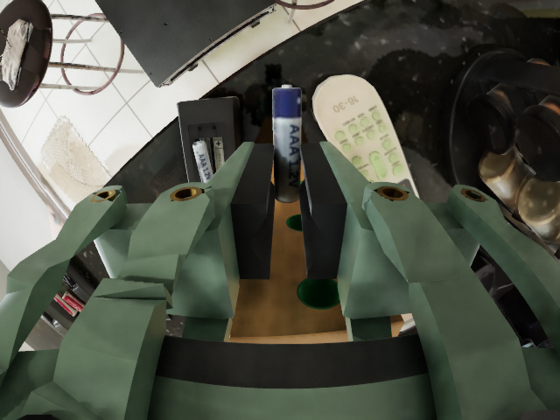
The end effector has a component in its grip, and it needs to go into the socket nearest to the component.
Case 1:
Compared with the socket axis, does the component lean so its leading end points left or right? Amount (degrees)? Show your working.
Leading end at (287, 198)
30 mm back along its center line: (287, 124)
If it were straight, that would be at (287, 124)
The difference has a component of 0.5 px left
At about 2.77 px/mm, that's 0.5 / 2.77 = 0.2 mm
Its tail end leans asin(0.2 / 30) = 0° that way
So: 0°
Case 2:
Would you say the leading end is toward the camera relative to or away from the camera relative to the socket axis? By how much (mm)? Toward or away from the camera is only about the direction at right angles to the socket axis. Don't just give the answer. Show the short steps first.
Leading end at (287, 198), socket at (302, 222)
Gap along the axis ≈ 12.6 mm
Pushed straight in, it lands at (287, 225)
Its miss has a component of 3.2 px toward the camera
Scale that way ≈ 1.23 px/mm
Offset = 3.2 / 1.23 = 2.6 mm
So: toward, 2.6 mm
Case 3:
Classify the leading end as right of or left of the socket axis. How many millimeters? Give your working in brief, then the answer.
Leading end at (287, 198), socket at (302, 222)
Gap along the axis ≈ 12.6 mm
Pushed straight in, it lands at (287, 225)
Its miss has a component of 15.7 px left
Scale that way ≈ 2.32 px/mm
Offset = 15.7 / 2.32 = 6.8 mm
So: left, 6.8 mm
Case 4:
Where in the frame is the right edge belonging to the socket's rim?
(317, 222)
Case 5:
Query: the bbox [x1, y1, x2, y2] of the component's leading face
[274, 193, 300, 204]
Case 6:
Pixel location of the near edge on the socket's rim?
(302, 230)
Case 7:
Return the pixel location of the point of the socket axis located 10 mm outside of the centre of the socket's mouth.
(303, 201)
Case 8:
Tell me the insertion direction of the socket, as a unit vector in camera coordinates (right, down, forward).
[0.01, 0.87, 0.48]
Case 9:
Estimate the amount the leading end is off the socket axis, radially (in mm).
7.2 mm
